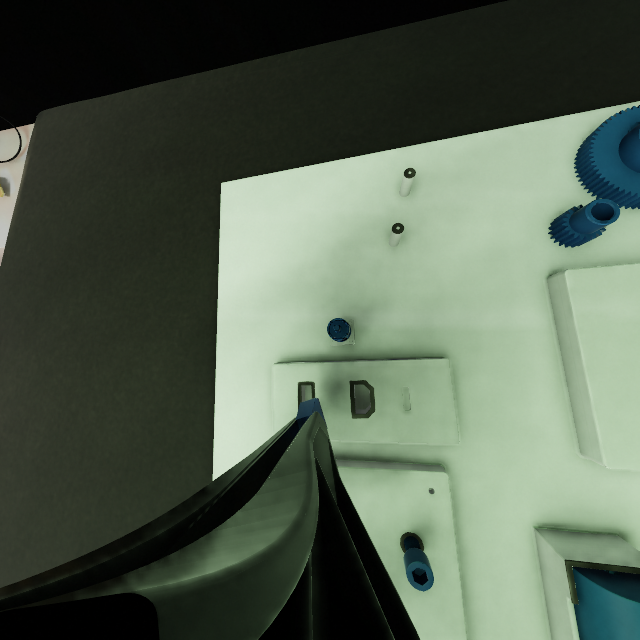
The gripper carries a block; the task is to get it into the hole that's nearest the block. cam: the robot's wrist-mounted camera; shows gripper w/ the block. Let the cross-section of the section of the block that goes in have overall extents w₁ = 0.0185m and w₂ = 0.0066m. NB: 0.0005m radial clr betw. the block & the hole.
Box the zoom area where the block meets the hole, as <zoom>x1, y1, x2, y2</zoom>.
<zoom>260, 370, 360, 470</zoom>
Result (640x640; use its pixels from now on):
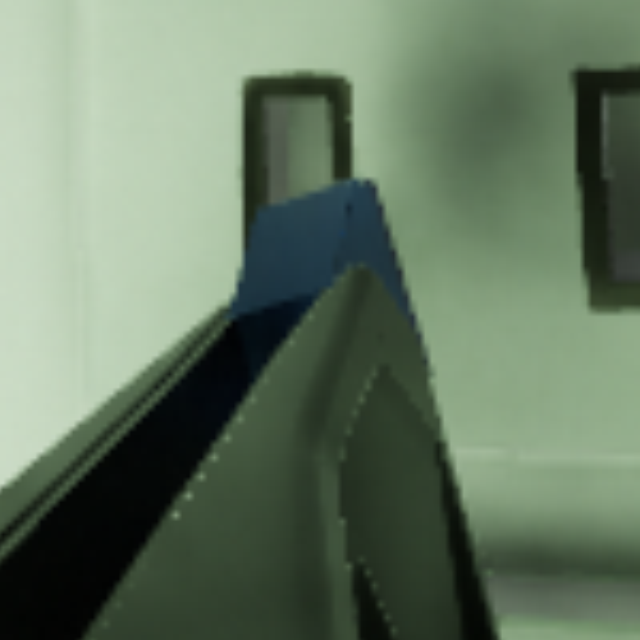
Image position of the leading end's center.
[371, 285]
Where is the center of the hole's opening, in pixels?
[298, 192]
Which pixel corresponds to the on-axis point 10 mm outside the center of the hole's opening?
[273, 215]
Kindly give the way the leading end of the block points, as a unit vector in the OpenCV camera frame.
[0.22, 0.17, 0.96]
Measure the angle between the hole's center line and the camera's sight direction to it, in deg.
19°
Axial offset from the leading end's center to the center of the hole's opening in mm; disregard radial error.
11.8 mm
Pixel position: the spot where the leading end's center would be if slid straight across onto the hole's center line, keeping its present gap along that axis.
[268, 219]
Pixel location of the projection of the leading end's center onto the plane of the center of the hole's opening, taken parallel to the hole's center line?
[393, 252]
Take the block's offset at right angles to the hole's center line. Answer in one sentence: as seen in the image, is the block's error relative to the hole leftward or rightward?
Its error is rightward.
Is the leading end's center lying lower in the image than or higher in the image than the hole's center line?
lower
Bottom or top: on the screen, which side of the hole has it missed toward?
bottom
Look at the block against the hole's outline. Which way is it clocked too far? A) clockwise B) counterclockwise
B
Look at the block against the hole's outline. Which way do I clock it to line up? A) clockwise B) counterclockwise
A
